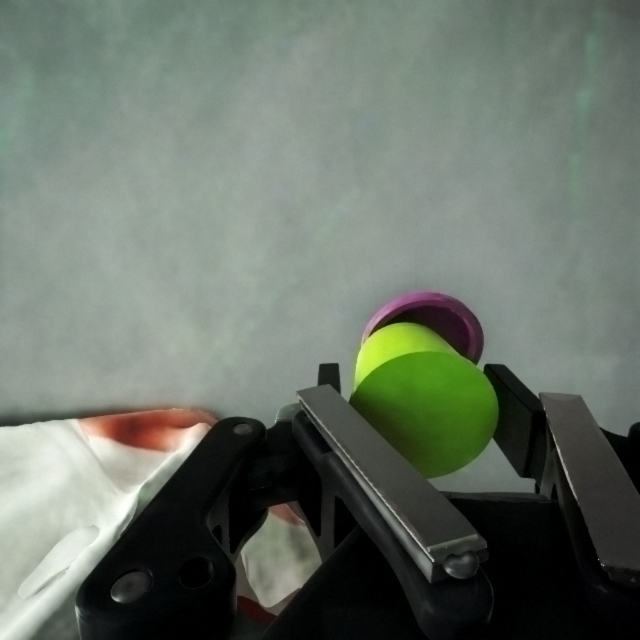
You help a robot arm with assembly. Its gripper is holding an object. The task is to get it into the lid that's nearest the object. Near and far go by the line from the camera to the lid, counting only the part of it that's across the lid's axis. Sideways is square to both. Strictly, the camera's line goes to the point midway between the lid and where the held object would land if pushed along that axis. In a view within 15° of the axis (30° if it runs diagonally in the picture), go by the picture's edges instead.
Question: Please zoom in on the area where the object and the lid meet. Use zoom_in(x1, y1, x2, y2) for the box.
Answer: zoom_in(290, 200, 580, 490)
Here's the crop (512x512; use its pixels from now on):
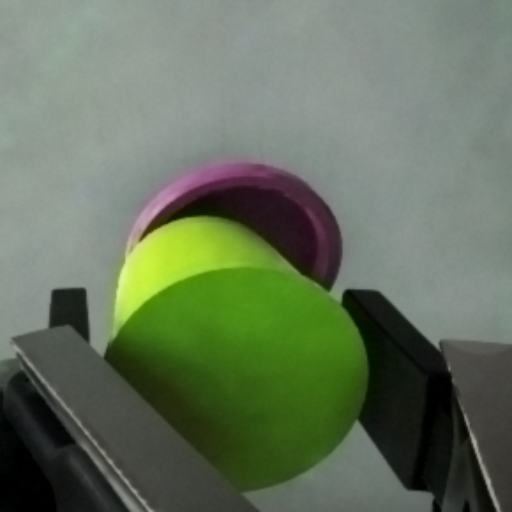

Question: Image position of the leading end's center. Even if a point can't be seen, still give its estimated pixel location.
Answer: [198, 287]

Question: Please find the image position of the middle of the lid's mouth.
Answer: [235, 266]

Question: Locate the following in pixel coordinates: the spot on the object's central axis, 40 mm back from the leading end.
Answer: [236, 366]

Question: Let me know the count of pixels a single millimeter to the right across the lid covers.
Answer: 4.3

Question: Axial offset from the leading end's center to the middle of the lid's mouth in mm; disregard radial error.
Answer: 3.3 mm

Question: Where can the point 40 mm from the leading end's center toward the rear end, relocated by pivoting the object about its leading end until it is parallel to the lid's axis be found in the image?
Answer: [242, 395]

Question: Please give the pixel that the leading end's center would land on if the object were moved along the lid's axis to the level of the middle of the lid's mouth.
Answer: [195, 280]

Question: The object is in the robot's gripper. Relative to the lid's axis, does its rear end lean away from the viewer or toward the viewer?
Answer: Toward
